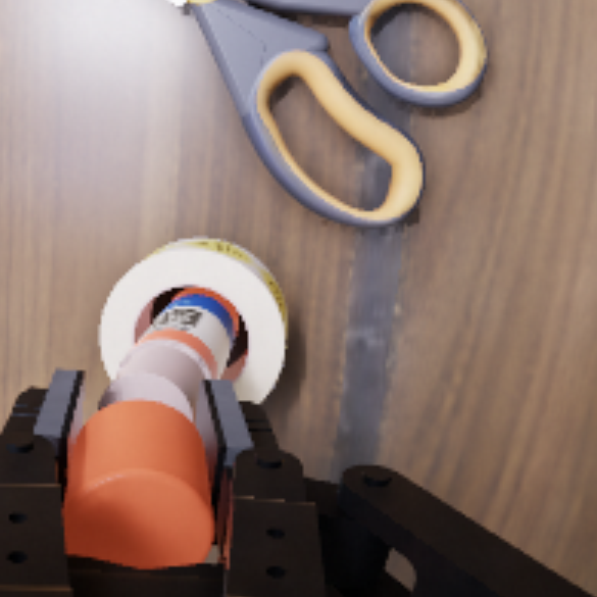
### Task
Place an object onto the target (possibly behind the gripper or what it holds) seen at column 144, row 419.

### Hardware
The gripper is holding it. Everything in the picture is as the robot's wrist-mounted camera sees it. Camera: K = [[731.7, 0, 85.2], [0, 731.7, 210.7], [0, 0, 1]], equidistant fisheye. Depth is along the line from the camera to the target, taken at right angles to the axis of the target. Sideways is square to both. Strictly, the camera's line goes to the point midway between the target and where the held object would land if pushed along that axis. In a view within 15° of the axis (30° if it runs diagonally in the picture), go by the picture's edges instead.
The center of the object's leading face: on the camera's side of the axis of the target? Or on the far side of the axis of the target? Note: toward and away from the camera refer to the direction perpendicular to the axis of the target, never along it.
Camera's side
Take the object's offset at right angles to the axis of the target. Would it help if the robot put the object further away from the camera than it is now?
Yes
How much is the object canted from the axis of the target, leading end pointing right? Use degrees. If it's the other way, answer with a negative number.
-13
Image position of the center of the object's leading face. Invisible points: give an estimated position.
(139, 457)
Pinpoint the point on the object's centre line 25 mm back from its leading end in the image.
(137, 525)
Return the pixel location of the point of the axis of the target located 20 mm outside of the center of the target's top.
(124, 452)
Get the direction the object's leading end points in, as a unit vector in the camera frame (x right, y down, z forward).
[0.08, -0.17, 0.98]
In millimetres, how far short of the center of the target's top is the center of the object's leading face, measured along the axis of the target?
27.6 mm
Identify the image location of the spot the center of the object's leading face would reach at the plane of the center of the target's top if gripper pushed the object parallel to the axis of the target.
(165, 410)
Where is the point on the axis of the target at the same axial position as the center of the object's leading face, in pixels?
(115, 466)
